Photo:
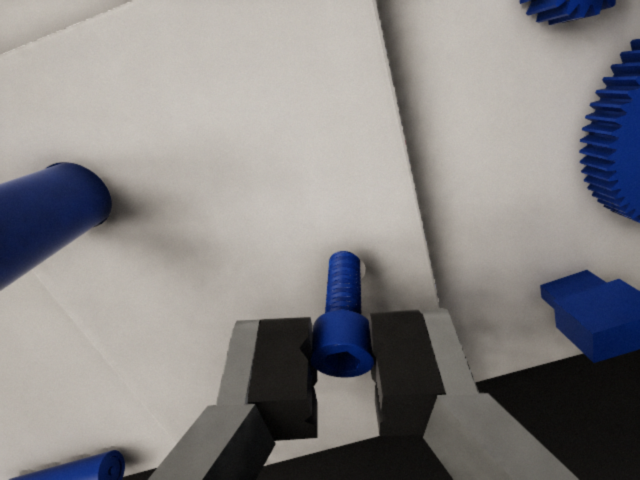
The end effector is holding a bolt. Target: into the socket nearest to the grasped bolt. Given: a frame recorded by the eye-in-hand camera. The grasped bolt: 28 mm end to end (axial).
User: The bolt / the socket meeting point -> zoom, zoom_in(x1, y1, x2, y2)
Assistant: zoom_in(200, 160, 430, 390)
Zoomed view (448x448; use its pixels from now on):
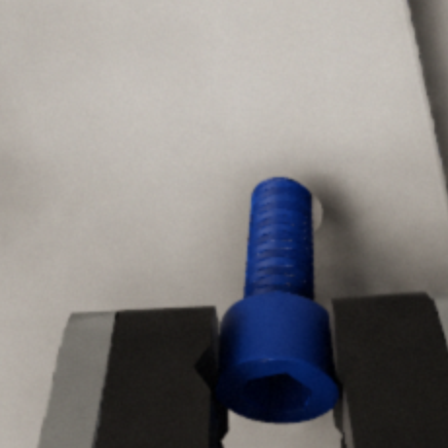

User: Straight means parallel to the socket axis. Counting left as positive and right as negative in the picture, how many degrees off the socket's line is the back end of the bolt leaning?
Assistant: 11°

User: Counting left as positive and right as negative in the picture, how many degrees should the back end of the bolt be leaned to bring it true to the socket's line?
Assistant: -11°

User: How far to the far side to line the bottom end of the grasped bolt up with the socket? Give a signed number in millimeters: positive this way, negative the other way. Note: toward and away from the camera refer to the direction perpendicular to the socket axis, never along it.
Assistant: 7.2

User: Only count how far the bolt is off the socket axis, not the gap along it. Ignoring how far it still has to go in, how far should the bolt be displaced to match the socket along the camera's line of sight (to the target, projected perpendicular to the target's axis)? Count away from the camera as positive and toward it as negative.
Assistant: +7.2 mm

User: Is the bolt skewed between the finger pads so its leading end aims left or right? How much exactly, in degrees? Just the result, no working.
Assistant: 5° right

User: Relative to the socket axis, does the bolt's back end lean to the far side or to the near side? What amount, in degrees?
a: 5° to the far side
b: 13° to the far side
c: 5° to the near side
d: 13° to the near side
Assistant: b

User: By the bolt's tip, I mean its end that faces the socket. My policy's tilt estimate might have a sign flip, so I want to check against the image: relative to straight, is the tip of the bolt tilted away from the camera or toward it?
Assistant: The tip is tilted toward the camera.

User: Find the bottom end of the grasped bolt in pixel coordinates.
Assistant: (281, 197)

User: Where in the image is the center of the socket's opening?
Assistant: (291, 215)

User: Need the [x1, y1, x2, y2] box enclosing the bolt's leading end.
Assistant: [251, 175, 312, 219]

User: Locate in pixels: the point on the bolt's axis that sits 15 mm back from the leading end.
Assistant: (279, 287)

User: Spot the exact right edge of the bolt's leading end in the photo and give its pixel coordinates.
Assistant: (312, 194)

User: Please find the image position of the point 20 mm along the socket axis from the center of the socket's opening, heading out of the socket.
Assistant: (313, 300)

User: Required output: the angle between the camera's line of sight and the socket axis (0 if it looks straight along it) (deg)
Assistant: 31

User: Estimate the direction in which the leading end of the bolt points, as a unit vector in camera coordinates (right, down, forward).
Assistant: [0.07, -0.65, 0.76]

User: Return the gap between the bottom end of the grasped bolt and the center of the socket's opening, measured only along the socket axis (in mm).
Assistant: 6.8

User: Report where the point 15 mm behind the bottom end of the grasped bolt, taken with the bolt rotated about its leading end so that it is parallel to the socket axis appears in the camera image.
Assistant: (297, 262)

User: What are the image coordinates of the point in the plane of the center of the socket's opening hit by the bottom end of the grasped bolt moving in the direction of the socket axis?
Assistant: (275, 174)

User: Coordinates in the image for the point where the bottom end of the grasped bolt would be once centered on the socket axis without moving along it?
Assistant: (297, 240)
